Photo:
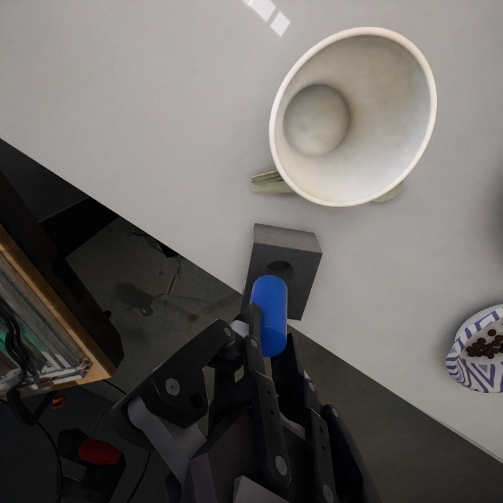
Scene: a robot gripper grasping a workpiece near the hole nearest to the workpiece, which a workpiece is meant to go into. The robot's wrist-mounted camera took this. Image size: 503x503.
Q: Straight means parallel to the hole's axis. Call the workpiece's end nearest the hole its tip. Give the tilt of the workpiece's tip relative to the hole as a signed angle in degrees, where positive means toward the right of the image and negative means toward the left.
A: +5°
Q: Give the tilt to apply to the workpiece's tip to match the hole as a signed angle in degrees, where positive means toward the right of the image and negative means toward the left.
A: -5°
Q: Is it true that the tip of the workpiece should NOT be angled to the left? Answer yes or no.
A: no
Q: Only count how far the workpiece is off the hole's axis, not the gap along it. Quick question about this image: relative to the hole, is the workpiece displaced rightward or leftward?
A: It's displaced leftward.
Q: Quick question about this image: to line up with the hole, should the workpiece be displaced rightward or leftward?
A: It should be displaced rightward.
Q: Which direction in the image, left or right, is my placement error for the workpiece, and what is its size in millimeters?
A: Left, 9.6 mm
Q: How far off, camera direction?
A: 7.2 mm too close to the camera.
